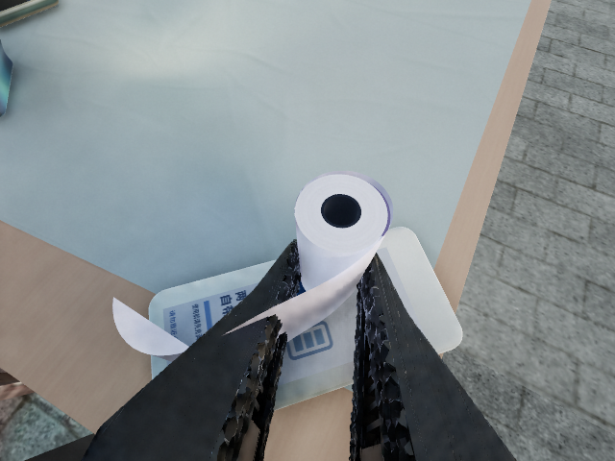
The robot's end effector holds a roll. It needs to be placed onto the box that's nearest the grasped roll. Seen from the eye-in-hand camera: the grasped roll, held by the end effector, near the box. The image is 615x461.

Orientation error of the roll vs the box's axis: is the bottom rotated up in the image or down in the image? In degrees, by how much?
4° down
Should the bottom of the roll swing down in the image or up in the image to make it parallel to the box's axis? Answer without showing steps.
up
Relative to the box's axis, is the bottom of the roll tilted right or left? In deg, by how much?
1° right
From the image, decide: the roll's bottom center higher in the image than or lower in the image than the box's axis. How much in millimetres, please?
2 mm higher
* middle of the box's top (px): (304, 317)
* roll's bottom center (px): (288, 310)
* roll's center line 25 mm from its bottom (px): (283, 295)
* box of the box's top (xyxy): [147, 223, 469, 450]
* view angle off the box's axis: 6°
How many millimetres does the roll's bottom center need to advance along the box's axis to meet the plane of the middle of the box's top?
Hard to tell when looking along the axis: about 9 to 24 mm. A side view would help.
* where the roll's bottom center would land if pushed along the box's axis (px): (289, 314)
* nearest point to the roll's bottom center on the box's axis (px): (304, 314)
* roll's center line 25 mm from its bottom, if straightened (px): (284, 300)
